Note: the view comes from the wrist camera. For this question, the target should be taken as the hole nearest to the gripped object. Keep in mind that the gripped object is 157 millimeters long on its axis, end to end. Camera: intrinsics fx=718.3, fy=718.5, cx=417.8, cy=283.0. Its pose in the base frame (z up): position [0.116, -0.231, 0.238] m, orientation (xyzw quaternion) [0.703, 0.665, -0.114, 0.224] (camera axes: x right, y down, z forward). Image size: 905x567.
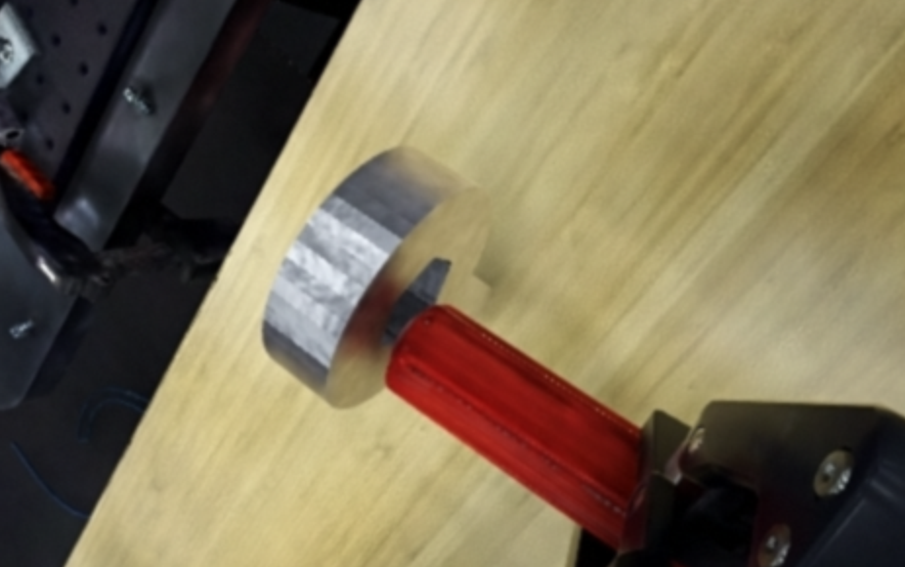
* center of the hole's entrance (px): (416,302)
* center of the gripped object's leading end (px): (402,335)
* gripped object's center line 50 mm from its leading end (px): (564,444)
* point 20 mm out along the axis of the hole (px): (478,345)
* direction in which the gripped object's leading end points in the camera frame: [-0.81, -0.52, 0.28]
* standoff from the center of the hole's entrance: 0.0012 m
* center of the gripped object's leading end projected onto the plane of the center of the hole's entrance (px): (399,332)
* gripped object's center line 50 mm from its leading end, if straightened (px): (561,449)
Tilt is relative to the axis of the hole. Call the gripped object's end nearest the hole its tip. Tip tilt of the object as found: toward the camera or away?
As found, the tip is tilted 2° toward the camera.
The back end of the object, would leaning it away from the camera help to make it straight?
No
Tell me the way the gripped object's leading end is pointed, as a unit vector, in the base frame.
[-0.55, -0.83, 0.04]
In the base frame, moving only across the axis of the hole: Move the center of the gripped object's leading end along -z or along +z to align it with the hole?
-z
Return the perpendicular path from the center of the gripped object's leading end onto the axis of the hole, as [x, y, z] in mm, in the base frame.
[-7.7, 5.2, -1.7]
